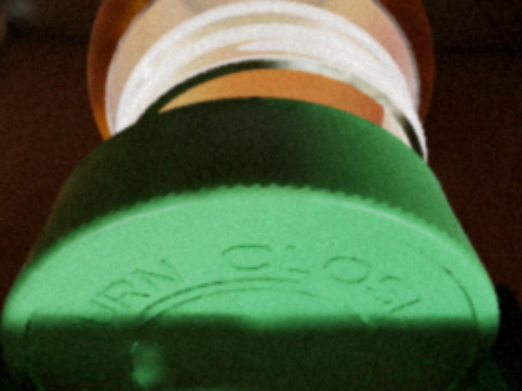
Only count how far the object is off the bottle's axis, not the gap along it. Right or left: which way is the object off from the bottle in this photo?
It's off to the left.
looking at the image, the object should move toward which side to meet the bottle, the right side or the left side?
the right side
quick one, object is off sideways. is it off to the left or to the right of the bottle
to the left
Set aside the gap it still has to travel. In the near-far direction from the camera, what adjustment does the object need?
Move it nearer the camera.
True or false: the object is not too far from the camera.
False
